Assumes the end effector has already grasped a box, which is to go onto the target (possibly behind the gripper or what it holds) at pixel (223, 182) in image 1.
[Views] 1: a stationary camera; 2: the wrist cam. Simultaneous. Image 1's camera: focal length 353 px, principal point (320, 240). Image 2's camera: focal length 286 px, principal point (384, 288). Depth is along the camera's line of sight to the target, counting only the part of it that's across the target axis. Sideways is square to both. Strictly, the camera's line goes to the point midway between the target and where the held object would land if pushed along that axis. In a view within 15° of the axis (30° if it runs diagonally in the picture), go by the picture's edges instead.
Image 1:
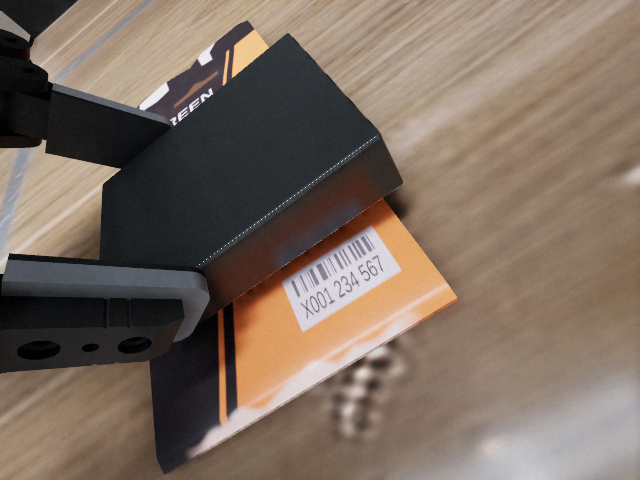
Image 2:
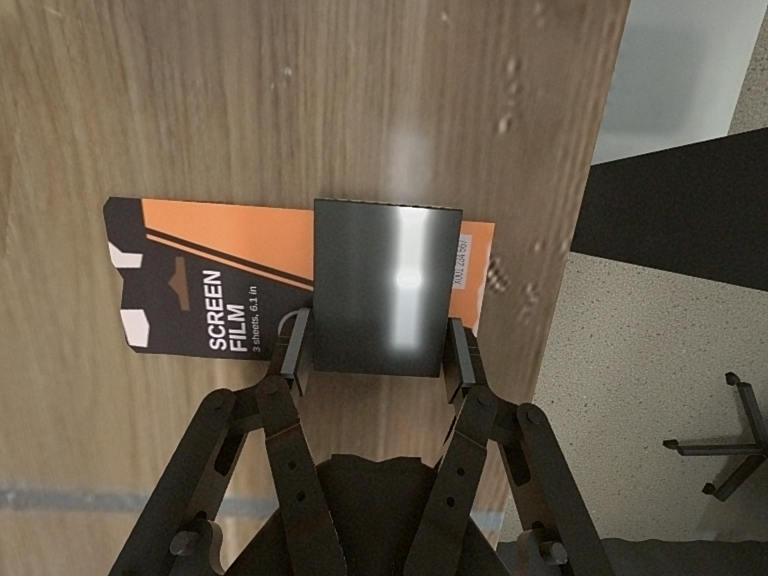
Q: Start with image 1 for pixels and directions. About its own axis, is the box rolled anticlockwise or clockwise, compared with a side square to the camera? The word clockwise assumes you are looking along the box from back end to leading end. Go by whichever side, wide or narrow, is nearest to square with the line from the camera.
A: clockwise
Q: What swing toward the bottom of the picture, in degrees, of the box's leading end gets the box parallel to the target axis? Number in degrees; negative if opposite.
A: 1.1
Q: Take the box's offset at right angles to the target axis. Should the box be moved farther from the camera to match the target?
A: Yes
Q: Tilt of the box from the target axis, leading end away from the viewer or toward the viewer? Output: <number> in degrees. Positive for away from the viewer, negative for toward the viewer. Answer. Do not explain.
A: -1.0
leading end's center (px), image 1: (243, 200)
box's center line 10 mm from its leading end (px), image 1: (223, 183)
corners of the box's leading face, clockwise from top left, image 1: (143, 210), (315, 76), (406, 183), (153, 357)
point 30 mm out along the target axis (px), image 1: (164, 130)
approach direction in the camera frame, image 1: [0.44, 0.45, 0.78]
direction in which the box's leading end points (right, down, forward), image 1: [0.46, 0.45, 0.77]
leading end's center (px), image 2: (382, 286)
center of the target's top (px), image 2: (339, 294)
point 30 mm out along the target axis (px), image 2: (331, 312)
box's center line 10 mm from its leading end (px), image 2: (382, 291)
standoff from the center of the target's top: 6.8 mm
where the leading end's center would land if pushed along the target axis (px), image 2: (381, 283)
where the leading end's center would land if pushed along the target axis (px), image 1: (255, 210)
